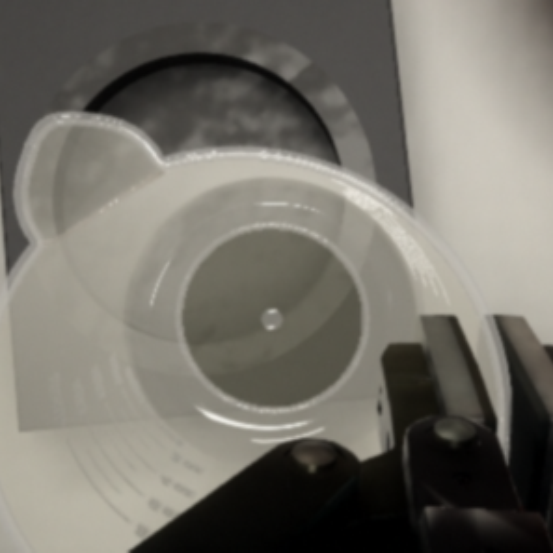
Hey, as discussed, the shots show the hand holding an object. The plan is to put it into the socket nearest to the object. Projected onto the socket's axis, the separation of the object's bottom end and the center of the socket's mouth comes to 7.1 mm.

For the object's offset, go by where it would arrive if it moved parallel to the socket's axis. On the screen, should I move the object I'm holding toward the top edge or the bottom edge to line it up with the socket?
top

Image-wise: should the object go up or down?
Up

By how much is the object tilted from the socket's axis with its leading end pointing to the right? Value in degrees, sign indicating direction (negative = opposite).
1

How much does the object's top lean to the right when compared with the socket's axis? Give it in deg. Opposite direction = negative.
-1

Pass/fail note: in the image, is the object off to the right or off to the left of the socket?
Off to the right

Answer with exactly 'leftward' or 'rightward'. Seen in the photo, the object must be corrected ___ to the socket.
leftward

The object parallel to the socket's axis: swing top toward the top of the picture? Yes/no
Yes

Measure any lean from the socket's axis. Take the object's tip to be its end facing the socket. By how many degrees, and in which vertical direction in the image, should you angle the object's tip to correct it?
11° down

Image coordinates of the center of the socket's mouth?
(197, 196)

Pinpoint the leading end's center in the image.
(272, 318)

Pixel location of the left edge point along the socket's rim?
(52, 197)

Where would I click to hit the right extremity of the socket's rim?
(344, 195)

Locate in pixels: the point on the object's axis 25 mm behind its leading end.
(265, 339)

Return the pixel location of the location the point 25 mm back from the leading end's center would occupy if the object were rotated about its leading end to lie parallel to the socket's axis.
(267, 318)

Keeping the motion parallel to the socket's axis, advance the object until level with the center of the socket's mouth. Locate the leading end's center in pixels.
(273, 318)
